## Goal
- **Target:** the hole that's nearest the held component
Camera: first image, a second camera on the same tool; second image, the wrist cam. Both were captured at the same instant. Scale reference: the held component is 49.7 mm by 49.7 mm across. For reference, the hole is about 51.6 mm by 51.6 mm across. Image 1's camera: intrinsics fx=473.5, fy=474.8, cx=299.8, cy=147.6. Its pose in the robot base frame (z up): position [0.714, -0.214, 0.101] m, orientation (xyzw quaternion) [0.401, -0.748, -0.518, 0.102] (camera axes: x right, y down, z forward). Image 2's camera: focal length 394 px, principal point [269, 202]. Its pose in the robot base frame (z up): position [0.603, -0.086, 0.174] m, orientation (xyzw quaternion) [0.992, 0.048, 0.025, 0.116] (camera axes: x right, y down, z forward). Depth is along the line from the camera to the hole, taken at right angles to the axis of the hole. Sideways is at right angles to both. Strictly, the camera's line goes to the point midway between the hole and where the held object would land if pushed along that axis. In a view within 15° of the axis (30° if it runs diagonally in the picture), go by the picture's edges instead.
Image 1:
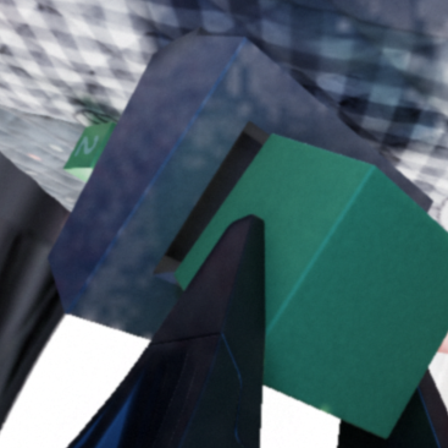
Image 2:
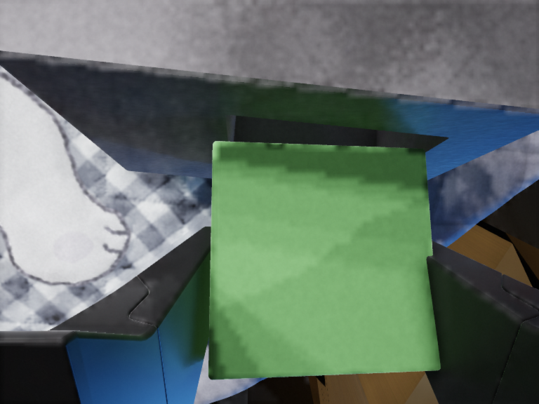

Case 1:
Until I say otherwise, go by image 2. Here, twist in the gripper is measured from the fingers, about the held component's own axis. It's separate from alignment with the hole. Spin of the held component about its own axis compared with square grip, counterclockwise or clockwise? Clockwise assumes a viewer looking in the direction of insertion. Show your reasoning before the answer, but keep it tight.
Across its leading end, its midline runs from [213, 168] to [382, 172]
Square in the fingers, that would run from [214, 170] to [385, 170]
So it's rolled about 5° clockwise
Answer: clockwise
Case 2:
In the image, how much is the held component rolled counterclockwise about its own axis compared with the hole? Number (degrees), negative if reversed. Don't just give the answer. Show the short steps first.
Across its leading end, its midline runs from [213, 168] to [382, 172]
Matched to the hole, that would run from [213, 169] to [384, 171]
So it's rolled about 3° clockwise
Answer: -3
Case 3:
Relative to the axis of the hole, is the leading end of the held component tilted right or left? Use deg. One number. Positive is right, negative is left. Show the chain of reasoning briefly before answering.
Leading end at [300, 170]
30 mm back along its center line: [302, 276]
If it were straight, that would be at [293, 275]
The difference has a component of 9.1 px right
At about 3.64 px/mm, that's 9.1 / 3.64 = 2.5 mm
Its back end leans asin(2.5 / 30) = 5° that way, so its leading end points left
Answer: -5
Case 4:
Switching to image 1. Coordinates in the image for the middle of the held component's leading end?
[281, 240]
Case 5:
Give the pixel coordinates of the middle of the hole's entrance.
[264, 230]
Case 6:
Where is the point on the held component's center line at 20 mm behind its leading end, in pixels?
[314, 264]
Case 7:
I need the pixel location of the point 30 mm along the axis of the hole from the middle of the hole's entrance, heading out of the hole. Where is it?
[319, 269]
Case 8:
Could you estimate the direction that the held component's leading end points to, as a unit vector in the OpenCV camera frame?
[-0.49, -0.16, 0.86]
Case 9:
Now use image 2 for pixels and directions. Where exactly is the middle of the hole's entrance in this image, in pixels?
[317, 156]
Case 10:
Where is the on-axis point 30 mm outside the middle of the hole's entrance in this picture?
[311, 261]
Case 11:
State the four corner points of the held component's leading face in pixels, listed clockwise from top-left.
[212, 139], [426, 147], [354, 188], [214, 185]
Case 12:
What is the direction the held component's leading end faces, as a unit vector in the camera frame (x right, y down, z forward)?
[-0.01, -0.99, 0.16]
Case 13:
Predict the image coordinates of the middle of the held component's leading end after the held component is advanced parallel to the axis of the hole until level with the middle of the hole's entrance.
[301, 155]
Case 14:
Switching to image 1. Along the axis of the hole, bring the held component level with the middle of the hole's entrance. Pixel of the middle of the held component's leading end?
[274, 235]
